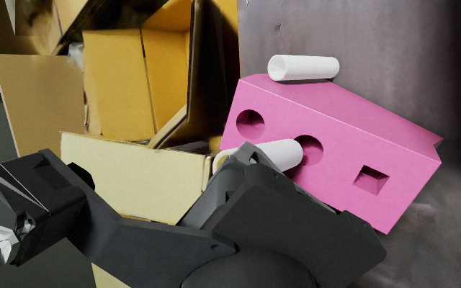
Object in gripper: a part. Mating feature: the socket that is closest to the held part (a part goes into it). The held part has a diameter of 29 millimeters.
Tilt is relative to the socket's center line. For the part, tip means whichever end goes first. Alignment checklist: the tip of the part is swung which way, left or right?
right
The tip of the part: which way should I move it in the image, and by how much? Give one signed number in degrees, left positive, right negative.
7°
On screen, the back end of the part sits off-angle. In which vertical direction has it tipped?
Up
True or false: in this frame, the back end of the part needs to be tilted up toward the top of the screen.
False
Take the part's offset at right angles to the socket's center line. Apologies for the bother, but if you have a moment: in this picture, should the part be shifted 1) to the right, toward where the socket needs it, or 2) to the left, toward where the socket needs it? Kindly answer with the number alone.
1
